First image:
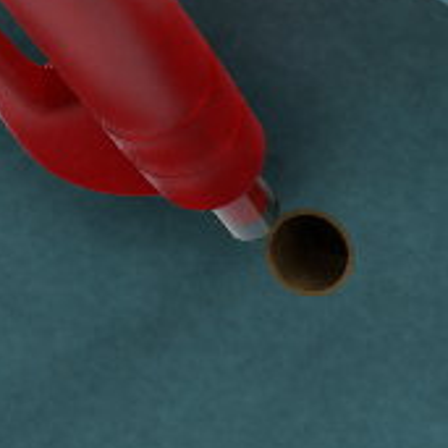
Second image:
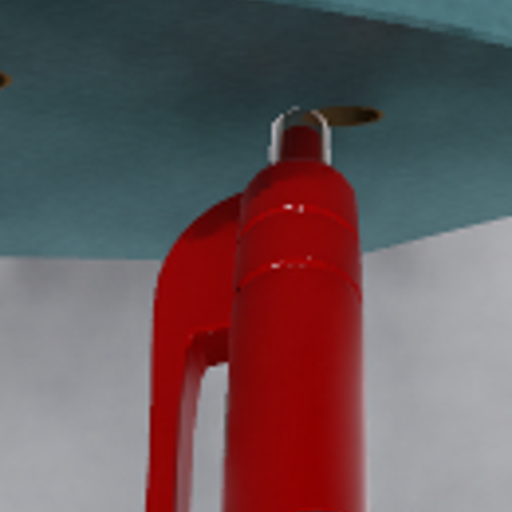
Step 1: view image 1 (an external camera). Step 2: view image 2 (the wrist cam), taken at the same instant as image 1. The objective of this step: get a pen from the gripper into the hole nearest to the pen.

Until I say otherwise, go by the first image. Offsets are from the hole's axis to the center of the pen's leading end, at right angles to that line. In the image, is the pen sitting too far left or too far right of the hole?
Left

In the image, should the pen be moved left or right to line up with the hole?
Right

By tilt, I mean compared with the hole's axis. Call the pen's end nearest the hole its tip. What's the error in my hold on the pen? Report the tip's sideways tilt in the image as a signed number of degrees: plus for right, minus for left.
5.1°

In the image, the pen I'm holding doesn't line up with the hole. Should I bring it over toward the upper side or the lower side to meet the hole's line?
lower

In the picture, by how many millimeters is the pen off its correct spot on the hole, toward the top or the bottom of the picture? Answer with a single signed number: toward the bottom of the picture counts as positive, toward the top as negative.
-3 mm

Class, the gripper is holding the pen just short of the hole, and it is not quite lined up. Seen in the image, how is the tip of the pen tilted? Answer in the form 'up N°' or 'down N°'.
down 40.6°

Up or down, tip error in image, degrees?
Down 40.6°

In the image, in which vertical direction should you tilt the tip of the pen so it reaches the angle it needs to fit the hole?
Up
